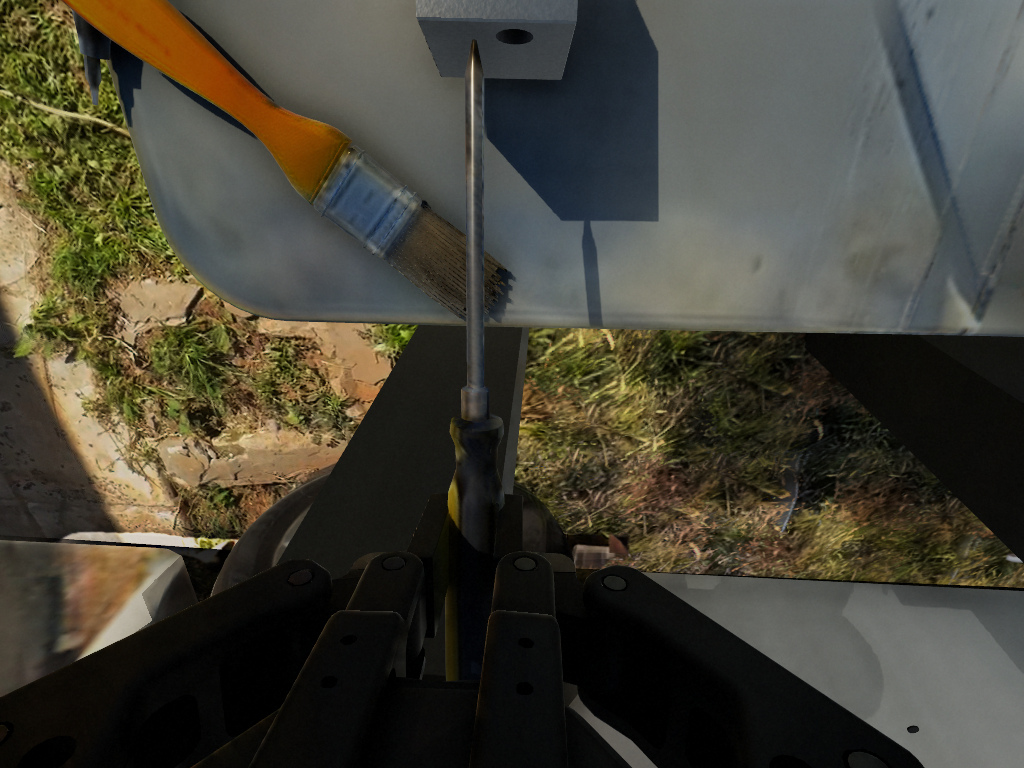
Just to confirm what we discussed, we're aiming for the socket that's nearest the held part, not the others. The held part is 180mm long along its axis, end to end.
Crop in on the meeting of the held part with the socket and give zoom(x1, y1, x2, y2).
zoom(360, 0, 590, 230)
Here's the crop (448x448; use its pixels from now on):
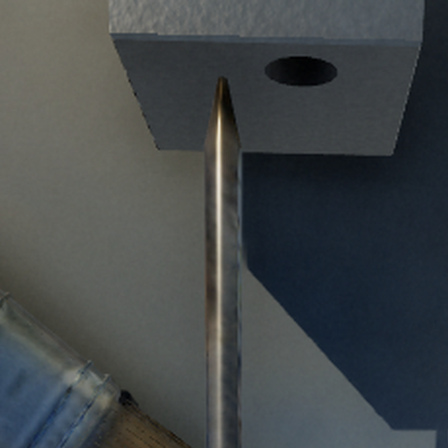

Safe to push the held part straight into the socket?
No. Shift the held part 9.6 mm to the right and 2.8 mm away from the viewer. Then guide it straight in.
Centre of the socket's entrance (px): (301, 72)
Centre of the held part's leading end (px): (222, 78)
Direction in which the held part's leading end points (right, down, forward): [0.02, -0.98, -0.21]
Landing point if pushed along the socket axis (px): (222, 59)
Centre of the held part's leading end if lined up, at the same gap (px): (300, 90)
